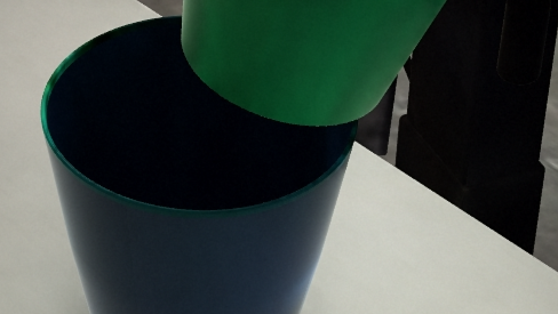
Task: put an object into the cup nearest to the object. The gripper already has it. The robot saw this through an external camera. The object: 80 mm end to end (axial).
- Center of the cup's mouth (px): (199, 108)
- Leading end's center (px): (283, 59)
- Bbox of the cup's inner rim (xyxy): [45, 17, 352, 209]
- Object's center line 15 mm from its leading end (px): (299, 10)
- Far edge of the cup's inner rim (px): (206, 17)
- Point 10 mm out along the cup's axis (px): (200, 77)
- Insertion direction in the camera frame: [-0.05, 0.74, 0.67]
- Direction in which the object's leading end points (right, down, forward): [-0.26, 0.74, 0.62]
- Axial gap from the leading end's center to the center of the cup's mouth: 15.0 mm
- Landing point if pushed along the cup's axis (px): (280, 107)
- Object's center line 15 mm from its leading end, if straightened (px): (286, 10)
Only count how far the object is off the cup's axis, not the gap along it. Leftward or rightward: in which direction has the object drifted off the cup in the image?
Rightward
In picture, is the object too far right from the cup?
Yes
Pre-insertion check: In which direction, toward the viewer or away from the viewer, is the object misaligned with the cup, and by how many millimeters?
Away from the viewer, 2.2 mm
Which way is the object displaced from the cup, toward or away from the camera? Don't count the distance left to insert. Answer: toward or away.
away
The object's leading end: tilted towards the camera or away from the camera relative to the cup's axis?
Towards
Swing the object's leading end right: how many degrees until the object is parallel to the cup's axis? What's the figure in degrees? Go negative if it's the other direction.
12
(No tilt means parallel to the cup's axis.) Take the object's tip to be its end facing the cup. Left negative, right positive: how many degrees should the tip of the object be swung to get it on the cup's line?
12°
